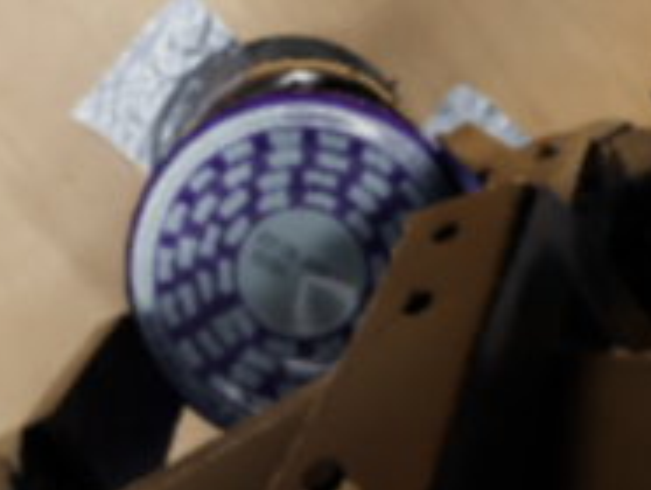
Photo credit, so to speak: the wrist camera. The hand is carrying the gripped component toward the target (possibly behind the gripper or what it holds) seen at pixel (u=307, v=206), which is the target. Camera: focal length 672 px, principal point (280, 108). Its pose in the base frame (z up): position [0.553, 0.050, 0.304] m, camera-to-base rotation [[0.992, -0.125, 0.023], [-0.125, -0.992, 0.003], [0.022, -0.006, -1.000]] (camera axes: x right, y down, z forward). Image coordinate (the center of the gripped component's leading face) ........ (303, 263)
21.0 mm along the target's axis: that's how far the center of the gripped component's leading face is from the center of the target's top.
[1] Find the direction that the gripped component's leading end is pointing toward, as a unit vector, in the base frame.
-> [0.12, 0.01, -0.99]
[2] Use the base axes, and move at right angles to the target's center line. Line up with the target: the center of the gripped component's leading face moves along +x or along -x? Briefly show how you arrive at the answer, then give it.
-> Move right ≈ 2.2 mm, along [0.99, -0.12, 0.00]
Move down in the image ≈ -8.1 mm, along [-0.12, -0.99, 0.00]
x: 2.2 × 0.99 + -8.1 × -0.12 = 3.2 mm
Final answer: +x
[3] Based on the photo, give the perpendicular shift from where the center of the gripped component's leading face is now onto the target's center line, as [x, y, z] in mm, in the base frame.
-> [3.1, 7.8, 0.0]
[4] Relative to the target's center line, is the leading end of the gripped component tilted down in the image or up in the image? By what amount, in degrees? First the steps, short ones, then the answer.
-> Leading end at (303, 263)
10 mm back along its center line: (300, 277)
If it were straight, that would be at (306, 275)
The difference has a component of 1.4 px down in the image
At about 5.62 px/mm, that's 1.4 / 5.62 = 0.2 mm
Its tail end leans asin(0.2 / 10) = 1° that way, so its leading end points up in the image
Final answer: Up, 1°
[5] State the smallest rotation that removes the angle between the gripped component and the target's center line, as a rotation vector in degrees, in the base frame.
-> [-1, 7, 0]
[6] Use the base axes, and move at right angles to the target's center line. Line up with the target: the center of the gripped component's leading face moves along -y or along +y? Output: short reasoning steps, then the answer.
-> Move right ≈ 2.2 mm, along [0.99, -0.12, 0.00]
Move down in the image ≈ -8.1 mm, along [-0.12, -0.99, 0.00]
y: 2.2 × -0.12 + -8.1 × -0.99 = 7.8 mm
Final answer: +y
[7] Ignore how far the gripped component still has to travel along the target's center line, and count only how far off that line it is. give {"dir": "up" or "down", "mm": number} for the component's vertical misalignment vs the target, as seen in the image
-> {"dir": "down", "mm": 8.1}
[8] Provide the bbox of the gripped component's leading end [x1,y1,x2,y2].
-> [133, 89, 481, 435]
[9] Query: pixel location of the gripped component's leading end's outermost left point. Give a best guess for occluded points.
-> (133, 259)
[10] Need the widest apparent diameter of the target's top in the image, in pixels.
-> 270 px
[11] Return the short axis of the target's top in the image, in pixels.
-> 263 px
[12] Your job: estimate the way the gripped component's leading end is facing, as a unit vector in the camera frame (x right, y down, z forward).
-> [0.09, -0.02, 1.00]
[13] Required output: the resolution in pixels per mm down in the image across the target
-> 4.5
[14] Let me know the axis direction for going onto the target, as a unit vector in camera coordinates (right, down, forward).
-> [-0.02, 0.01, 1.00]
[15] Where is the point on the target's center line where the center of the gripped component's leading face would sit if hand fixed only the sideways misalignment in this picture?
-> (314, 221)
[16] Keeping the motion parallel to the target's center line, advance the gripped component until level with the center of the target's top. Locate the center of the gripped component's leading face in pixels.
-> (298, 242)
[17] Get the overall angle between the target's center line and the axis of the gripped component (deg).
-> 7°
